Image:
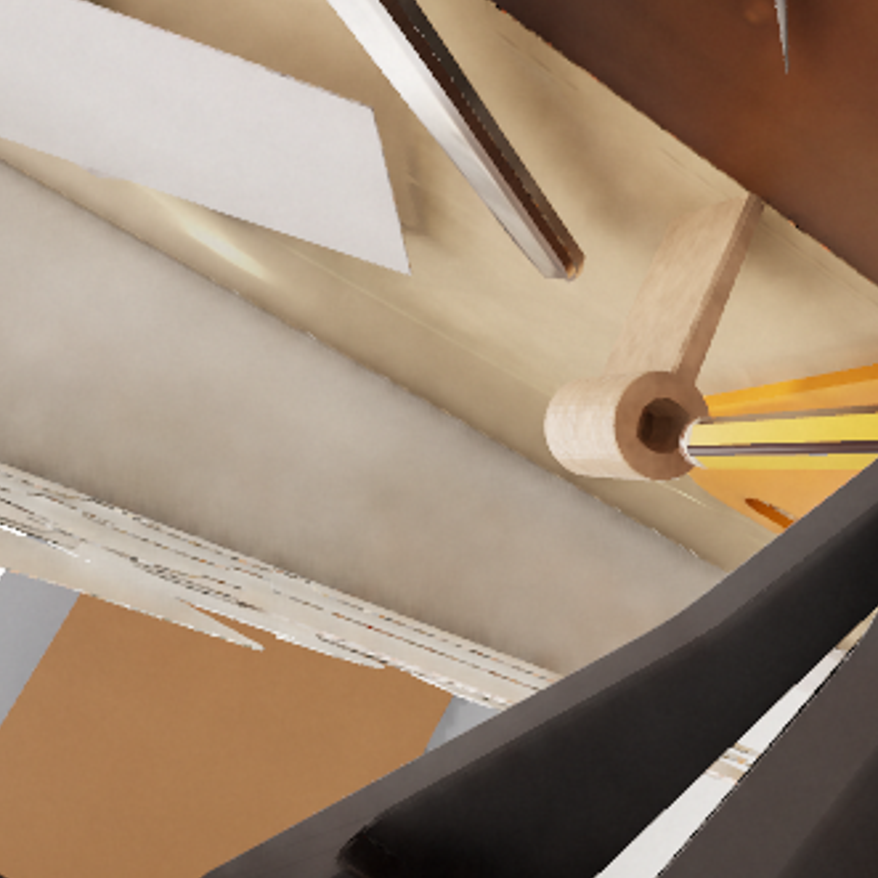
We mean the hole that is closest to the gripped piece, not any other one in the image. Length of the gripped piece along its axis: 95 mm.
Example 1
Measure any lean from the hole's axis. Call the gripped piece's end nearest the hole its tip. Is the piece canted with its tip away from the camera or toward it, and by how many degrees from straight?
Tip away from the camera, 4°

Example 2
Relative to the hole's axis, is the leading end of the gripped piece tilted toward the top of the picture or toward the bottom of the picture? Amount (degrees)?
1° down

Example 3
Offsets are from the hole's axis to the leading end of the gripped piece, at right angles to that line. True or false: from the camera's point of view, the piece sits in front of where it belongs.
False

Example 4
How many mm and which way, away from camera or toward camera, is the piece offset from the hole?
1 mm away from the camera.
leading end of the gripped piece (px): x=697, y=442
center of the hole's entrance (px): x=663, y=425
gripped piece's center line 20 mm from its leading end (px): x=768, y=440
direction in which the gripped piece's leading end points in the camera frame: [-0.46, -0.02, 0.89]
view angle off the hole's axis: 28°
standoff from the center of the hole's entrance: 9 mm
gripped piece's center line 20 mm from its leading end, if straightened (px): x=779, y=444
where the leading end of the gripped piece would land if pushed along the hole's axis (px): x=668, y=442
